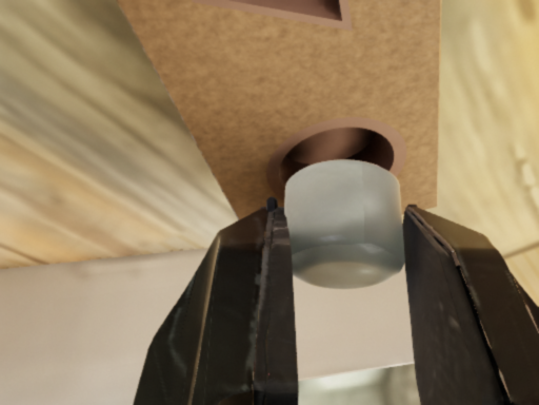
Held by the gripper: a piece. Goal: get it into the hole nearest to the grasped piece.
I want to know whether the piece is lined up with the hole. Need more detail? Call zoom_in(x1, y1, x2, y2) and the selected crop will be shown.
zoom_in(220, 70, 520, 370)
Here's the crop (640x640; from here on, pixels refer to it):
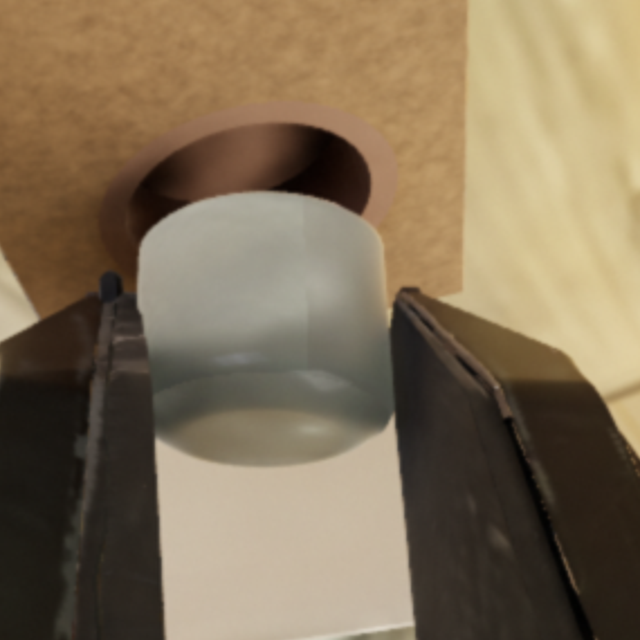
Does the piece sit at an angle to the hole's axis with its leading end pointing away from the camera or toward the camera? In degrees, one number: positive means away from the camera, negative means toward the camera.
-6
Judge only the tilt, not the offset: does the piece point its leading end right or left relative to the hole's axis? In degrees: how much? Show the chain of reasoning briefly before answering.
Leading end at [259, 252]
10 mm back along its center line: [261, 353]
If it were straight, that would be at [282, 344]
The difference has a component of 22.4 px left
At about 11.7 px/mm, that's 22.4 / 11.7 = 1.9 mm
Its rear end leans asin(1.9 / 10) = 11° that way, so its leading end points right
Final answer: Right, 11°
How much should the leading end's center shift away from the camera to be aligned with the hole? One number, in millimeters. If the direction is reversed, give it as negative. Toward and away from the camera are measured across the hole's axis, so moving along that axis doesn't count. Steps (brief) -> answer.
Leading end at [259, 252], hole at [248, 208]
Gap along the axis ≈ 6.5 mm
Pushed straight in, it lands at [246, 197]
Its miss has a component of 11.5 px toward the camera
Scale that way ≈ 6.49 px/mm
Offset = 11.5 / 6.49 = 1.8 mm
Final answer: +1.8
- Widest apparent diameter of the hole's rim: 250 px
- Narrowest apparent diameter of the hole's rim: 151 px
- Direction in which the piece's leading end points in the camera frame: [0.05, -0.89, 0.46]
